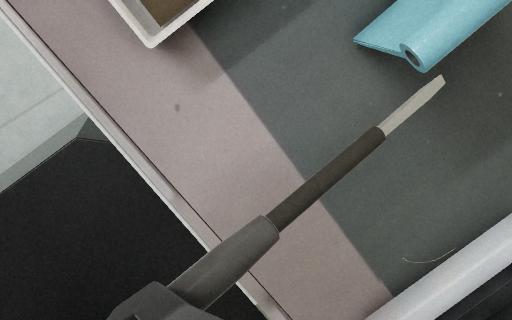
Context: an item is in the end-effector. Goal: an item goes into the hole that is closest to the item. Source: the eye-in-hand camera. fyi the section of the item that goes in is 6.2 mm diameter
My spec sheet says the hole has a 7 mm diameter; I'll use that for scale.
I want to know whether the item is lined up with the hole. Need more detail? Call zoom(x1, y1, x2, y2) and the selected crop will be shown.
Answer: zoom(350, 10, 500, 160)
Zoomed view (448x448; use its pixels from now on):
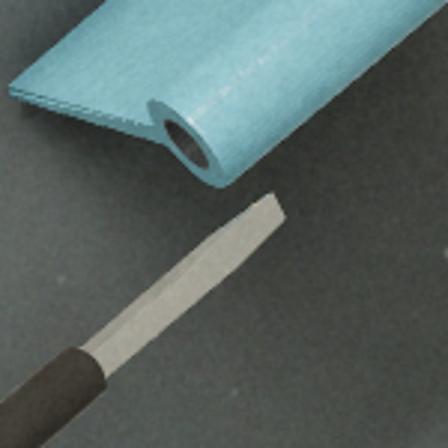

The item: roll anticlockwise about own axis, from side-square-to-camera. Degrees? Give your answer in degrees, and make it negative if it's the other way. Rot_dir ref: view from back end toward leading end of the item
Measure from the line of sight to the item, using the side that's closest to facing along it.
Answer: -26

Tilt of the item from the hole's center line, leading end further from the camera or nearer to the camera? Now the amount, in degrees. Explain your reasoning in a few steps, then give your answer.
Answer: If it were straight, the item would be seen about 74° from end-on
It's seen about 57° from end-on
Its back end leans 74 - 57 = 17° nearer to the camera, so its leading end points further from the camera
Answer: 17° further

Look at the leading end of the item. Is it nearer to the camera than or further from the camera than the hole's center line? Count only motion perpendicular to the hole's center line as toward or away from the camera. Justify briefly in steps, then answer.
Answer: Leading end at (277, 205), hole at (186, 144)
Gap along the axis ≈ 0.8 mm
Pushed straight in, it lands at (283, 200)
Its miss has a component of 35.5 px nearer to the camera
Scale that way ≈ 2.62 px/mm
Offset = 35.5 / 2.62 = 13.5 mm
Answer: nearer
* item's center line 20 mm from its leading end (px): (145, 318)
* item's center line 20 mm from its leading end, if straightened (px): (129, 328)
